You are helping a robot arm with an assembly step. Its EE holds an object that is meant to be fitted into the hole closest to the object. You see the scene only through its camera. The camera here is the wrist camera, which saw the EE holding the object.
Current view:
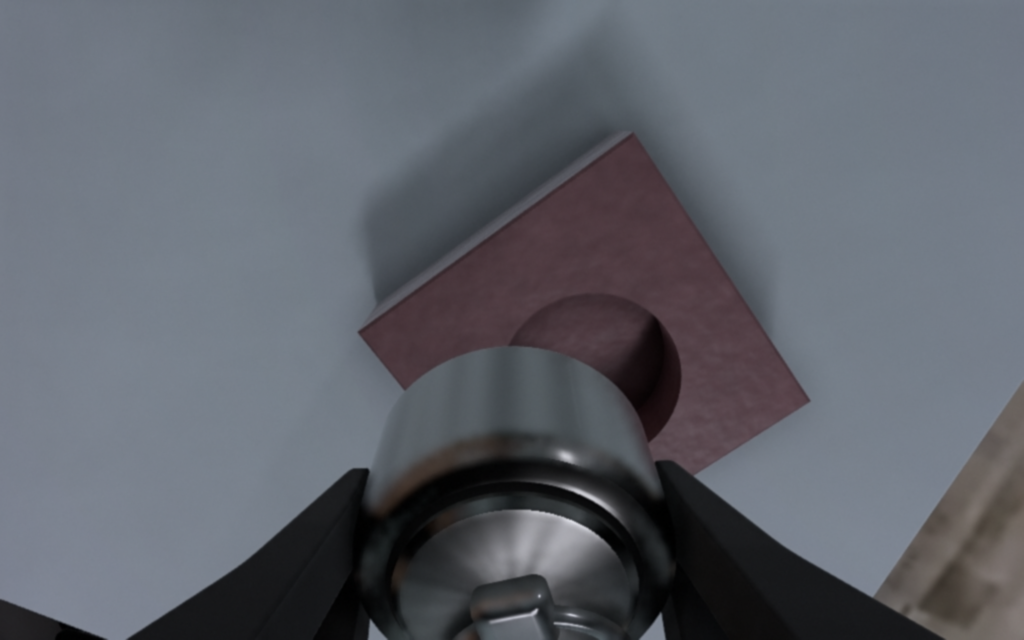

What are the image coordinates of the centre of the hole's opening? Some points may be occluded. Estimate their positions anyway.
(590, 381)
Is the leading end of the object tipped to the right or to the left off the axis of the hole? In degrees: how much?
right, 1.5 degrees
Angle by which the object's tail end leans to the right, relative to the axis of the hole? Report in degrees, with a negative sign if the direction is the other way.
-1.5
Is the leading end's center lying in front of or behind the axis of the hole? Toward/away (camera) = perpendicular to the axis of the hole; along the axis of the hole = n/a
in front
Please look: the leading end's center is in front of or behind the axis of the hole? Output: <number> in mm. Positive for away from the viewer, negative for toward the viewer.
-11
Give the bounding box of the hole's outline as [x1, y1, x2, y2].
[500, 293, 681, 464]
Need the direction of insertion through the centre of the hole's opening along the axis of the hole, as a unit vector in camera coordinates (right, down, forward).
[-0.01, -0.26, 0.97]
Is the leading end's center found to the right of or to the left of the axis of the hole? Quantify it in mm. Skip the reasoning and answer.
left, 18 mm
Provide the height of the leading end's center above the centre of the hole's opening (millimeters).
62 mm
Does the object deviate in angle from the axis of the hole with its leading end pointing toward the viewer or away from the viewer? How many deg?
toward, 9.4 degrees
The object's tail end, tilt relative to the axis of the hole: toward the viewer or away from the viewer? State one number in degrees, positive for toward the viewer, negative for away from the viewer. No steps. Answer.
-9.4
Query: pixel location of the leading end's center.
(512, 464)
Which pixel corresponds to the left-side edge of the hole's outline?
(501, 397)
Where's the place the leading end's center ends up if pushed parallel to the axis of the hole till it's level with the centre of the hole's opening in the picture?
(510, 352)
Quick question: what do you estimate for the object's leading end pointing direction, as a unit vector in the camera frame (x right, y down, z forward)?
[-0.01, -0.41, 0.91]
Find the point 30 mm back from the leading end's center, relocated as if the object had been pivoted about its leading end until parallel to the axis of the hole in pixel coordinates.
(514, 571)
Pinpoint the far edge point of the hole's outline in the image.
(604, 463)
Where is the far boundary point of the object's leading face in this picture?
(535, 566)
